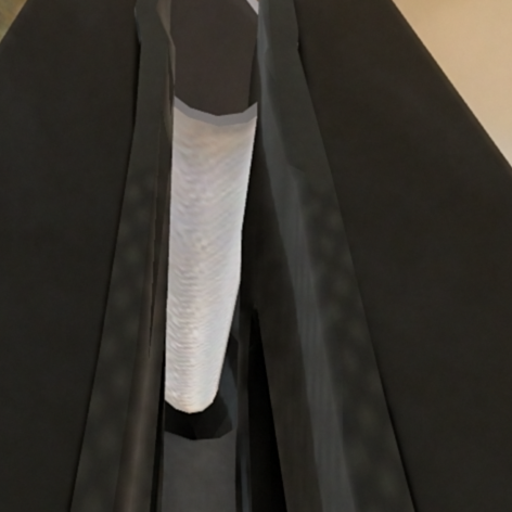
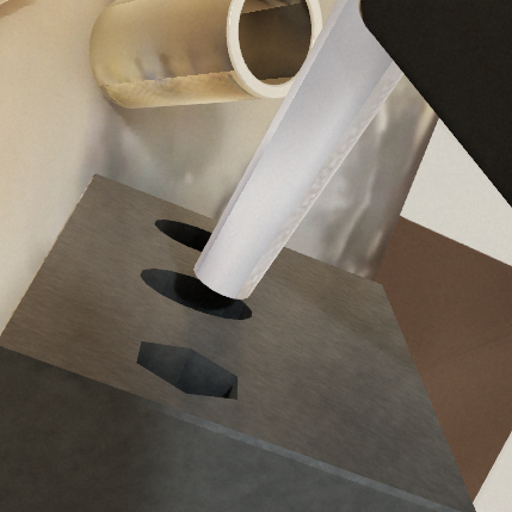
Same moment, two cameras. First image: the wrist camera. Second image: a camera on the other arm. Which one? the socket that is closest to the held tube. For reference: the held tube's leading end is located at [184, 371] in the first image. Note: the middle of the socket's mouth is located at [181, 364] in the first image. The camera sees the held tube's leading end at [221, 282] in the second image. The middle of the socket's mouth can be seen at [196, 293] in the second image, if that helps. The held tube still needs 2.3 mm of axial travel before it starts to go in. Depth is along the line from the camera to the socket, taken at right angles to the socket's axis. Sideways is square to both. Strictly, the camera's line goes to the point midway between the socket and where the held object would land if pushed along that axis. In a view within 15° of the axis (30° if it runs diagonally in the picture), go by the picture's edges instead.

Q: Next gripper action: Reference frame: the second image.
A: Swing the held tube's back end 9° to the left and 17° further from the camera, pivoting on its leading end. Shift the held tube 1.9 mm to the left. Then guide it straight in.
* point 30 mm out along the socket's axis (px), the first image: [332, 86]
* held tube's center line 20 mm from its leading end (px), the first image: [191, 250]
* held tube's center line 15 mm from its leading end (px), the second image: [298, 156]
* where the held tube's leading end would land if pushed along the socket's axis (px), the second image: [213, 303]
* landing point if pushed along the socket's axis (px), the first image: [175, 387]

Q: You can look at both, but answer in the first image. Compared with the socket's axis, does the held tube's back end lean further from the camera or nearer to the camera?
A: nearer

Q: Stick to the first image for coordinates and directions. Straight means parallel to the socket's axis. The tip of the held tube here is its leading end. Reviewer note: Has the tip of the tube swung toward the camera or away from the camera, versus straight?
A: The tip has swung 18° away from the camera.
